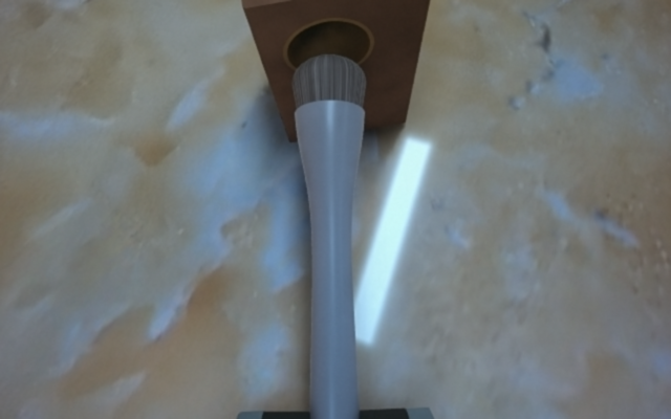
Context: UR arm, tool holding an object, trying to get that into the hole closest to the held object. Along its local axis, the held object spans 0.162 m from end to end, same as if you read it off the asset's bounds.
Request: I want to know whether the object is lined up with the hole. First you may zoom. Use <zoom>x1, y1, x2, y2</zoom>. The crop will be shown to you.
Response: <zoom>140, 0, 510, 370</zoom>
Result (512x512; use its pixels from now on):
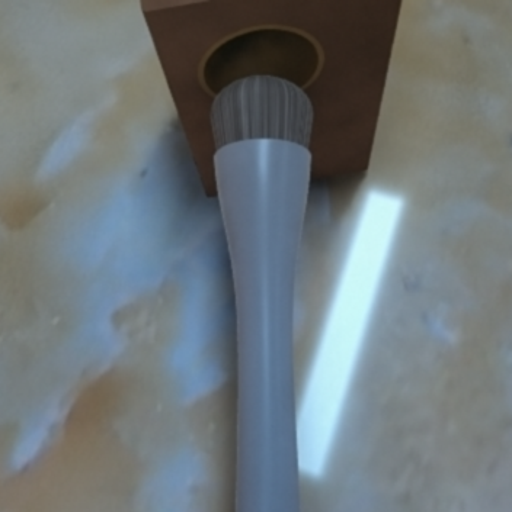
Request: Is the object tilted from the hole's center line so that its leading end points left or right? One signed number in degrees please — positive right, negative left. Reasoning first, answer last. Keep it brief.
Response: Leading end at (261, 83)
50 mm back along its center line: (266, 385)
If it were straight, that would be at (318, 374)
The difference has a component of 55.7 px left
At about 6.88 px/mm, that's 55.7 / 6.88 = 8.1 mm
Its tail end leans asin(8.1 / 50) = 9° that way, so its leading end points right
=> 9
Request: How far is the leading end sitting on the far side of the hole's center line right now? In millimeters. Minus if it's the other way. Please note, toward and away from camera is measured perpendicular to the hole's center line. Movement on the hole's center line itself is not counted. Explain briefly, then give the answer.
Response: Leading end at (261, 83), hole at (261, 69)
Gap along the axis ≈ 0.7 mm
Pushed straight in, it lands at (260, 79)
Its miss has a component of 10.0 px farther from the camera
Scale that way ≈ 4.22 px/mm
Offset = 10.0 / 4.22 = 2.4 mm
=> 2.4
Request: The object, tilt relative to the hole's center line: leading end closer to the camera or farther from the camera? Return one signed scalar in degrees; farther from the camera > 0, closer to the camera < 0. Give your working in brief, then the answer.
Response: If it were straight, the object would be seen about 50° from end-on
It's seen about 60° from end-on
Its tail end leans 60 - 50 = 10° farther from the camera, so its leading end points closer to the camera
=> -10
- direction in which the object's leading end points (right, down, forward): [-0.02, -0.99, 0.16]
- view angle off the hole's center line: 49 degrees
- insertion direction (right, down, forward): [-0.16, -0.93, 0.33]
